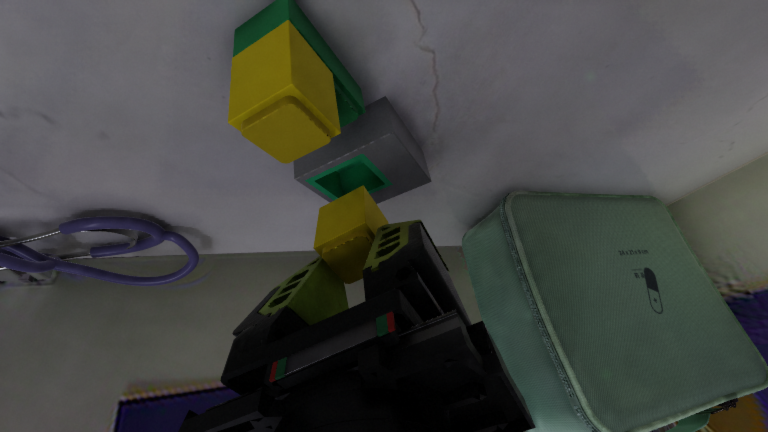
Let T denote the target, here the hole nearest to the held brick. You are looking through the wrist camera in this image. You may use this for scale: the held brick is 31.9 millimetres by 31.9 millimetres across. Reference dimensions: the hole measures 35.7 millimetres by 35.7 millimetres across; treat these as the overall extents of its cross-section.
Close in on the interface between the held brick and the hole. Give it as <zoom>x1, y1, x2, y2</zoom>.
<zoom>240, 120, 440, 320</zoom>
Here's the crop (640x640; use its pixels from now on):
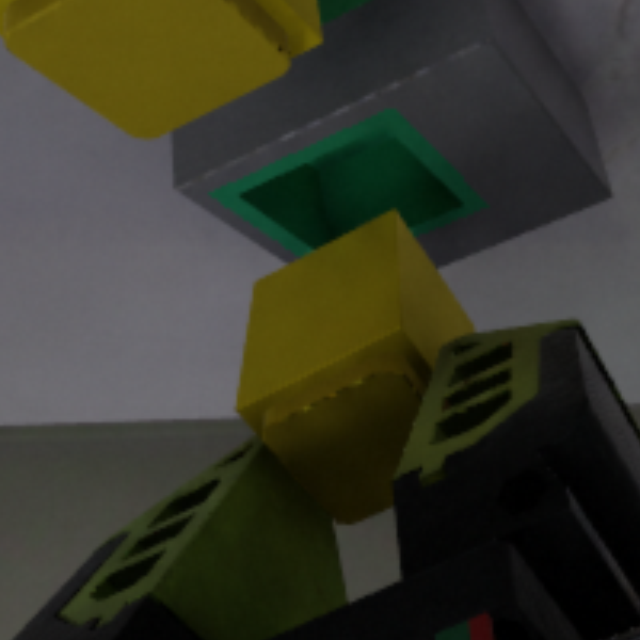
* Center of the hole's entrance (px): (355, 200)
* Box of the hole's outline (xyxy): [236, 126, 465, 262]
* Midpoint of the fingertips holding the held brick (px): (381, 395)
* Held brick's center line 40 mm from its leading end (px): (367, 438)
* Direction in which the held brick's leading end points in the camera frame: [-0.08, -0.56, 0.82]
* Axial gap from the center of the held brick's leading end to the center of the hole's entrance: 28.4 mm
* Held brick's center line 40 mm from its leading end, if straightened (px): (394, 497)
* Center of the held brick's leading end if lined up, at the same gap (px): (372, 315)
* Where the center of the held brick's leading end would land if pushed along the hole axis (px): (349, 187)

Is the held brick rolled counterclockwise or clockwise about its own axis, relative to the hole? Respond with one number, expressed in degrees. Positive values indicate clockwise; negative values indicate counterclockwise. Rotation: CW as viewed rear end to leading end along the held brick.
1.6

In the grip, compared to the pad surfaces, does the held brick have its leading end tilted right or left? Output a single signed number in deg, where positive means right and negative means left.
0.2

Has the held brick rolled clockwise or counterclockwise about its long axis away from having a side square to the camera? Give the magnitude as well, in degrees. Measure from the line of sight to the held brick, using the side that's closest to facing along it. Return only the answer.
Counterclockwise, 31.1 degrees

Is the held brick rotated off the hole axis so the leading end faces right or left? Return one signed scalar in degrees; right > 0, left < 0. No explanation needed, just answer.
4.3

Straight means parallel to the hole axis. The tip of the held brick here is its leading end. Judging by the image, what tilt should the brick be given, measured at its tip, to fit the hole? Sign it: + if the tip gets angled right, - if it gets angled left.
-4.3°

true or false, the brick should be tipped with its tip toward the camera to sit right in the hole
true

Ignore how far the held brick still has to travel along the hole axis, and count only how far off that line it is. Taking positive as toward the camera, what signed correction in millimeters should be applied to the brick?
-5.0 mm
